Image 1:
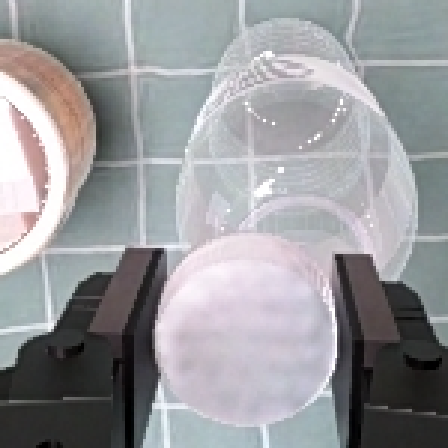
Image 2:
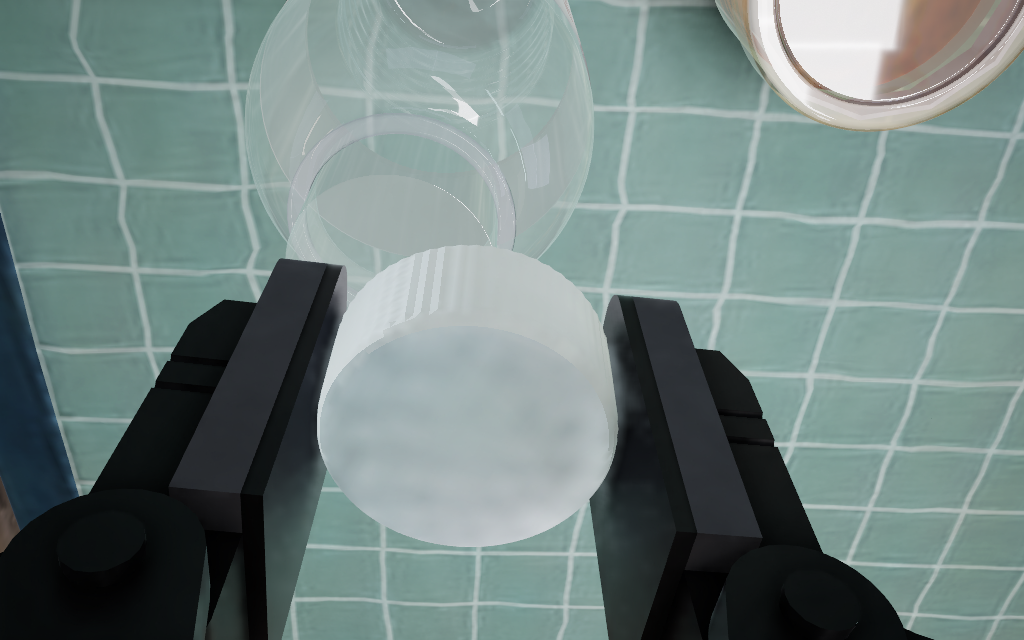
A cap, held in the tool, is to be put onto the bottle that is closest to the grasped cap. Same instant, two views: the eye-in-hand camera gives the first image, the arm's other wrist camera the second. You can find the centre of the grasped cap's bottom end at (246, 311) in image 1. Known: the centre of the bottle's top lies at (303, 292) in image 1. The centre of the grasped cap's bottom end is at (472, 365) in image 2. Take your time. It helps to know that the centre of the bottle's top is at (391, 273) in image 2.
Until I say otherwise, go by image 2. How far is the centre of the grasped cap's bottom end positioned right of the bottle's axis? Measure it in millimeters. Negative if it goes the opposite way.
10.7
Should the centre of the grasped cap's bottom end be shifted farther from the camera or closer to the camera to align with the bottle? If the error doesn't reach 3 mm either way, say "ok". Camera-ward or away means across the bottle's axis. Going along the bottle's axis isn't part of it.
ok
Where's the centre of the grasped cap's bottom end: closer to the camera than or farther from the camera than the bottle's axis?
farther
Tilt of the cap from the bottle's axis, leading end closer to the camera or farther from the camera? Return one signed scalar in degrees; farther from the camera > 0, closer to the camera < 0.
0
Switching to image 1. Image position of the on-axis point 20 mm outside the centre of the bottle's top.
(308, 340)
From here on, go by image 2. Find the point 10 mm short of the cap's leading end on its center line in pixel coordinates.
(468, 421)
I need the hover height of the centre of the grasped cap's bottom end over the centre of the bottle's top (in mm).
14.3 mm
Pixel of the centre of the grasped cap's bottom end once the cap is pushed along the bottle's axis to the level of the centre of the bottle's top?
(475, 299)
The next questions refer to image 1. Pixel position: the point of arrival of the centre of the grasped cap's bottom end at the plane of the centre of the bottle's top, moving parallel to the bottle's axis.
(248, 279)
